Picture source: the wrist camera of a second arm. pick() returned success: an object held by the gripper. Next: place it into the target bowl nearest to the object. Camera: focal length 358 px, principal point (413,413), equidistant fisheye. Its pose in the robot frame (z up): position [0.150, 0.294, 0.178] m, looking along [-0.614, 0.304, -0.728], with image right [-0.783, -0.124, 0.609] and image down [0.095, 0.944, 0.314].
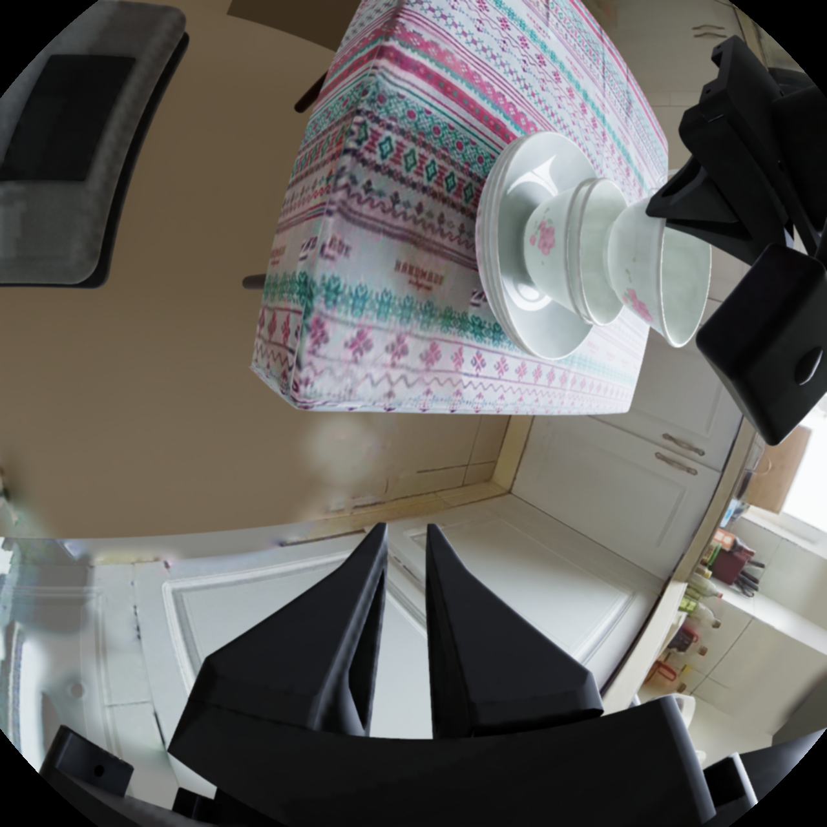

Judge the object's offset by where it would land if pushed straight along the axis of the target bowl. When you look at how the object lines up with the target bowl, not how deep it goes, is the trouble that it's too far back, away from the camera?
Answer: Yes

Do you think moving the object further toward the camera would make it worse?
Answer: No

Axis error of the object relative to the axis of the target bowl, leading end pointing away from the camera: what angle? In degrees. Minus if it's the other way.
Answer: 9

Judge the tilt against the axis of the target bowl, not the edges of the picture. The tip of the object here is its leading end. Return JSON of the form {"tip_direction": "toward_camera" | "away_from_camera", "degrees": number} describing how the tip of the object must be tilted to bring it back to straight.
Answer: {"tip_direction": "toward_camera", "degrees": 9}

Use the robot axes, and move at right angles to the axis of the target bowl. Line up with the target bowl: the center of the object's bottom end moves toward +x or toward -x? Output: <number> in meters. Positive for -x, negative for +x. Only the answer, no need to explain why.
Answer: -0.0077

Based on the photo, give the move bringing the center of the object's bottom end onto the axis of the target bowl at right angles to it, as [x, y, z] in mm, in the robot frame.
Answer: [7.7, 0.9, 0.0]

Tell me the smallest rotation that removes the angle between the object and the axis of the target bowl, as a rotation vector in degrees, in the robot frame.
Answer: [2, -8, 0]

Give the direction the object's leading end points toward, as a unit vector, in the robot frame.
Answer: [-0.15, -0.03, -0.99]

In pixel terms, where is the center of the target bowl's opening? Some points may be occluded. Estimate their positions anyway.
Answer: (611,253)

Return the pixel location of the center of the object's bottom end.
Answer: (621,256)

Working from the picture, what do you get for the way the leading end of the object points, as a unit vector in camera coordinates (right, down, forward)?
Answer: [-0.48, -0.36, 0.80]

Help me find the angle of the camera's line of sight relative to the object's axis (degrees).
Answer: 61°

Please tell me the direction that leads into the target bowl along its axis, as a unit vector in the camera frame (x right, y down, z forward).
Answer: [-0.61, -0.31, 0.73]

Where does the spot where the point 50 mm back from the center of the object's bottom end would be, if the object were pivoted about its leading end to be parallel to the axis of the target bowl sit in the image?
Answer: (687,265)

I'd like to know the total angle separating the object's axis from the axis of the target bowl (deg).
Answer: 9°
